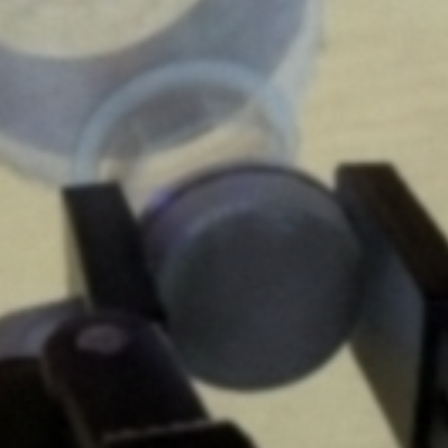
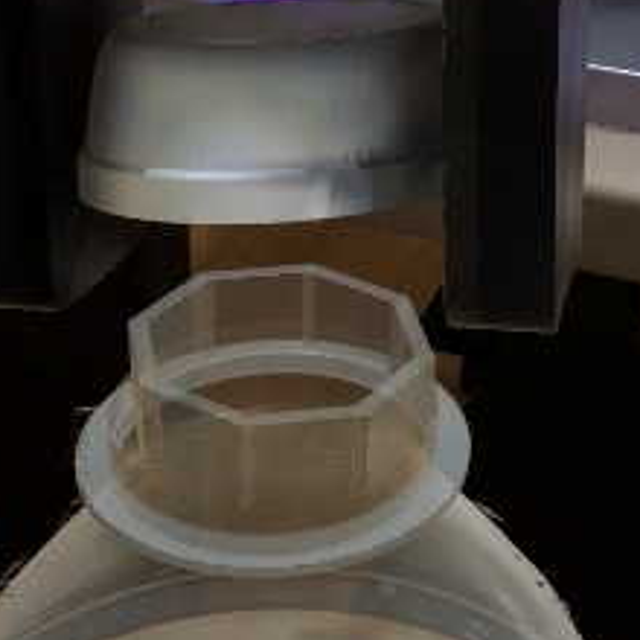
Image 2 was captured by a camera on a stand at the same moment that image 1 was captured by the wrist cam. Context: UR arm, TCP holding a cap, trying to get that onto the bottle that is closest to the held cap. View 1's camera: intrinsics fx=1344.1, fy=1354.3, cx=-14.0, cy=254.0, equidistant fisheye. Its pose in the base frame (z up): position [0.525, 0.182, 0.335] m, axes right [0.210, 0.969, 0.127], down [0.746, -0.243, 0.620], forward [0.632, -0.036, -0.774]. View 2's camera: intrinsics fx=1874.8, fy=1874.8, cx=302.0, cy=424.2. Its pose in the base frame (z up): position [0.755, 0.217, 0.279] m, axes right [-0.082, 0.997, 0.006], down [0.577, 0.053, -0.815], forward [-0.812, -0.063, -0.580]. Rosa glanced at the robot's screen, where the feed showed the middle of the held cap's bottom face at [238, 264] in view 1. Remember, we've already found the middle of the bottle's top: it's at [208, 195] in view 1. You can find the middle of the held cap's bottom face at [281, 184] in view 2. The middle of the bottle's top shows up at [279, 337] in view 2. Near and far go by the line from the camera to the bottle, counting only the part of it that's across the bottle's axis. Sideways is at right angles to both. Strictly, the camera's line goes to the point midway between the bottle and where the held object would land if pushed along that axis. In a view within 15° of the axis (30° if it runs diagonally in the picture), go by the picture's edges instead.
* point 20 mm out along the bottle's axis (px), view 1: [251, 295]
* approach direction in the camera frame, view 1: [-0.13, -0.62, 0.77]
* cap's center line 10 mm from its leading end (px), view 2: [278, 45]
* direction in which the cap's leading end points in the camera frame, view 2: [0.02, 0.94, 0.34]
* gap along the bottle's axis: 13.6 mm
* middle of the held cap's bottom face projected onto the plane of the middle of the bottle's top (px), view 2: [281, 341]
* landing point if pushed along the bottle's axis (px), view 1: [210, 198]

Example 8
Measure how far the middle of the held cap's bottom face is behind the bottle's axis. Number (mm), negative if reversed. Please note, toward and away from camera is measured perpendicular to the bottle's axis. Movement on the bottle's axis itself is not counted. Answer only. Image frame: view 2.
-0.6

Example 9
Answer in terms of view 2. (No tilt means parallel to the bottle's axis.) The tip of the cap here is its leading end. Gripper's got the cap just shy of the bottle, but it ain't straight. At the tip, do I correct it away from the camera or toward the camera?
Away

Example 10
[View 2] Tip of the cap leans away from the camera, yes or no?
No

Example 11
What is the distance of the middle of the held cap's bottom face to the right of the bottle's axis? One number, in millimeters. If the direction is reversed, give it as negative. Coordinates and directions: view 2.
0.1
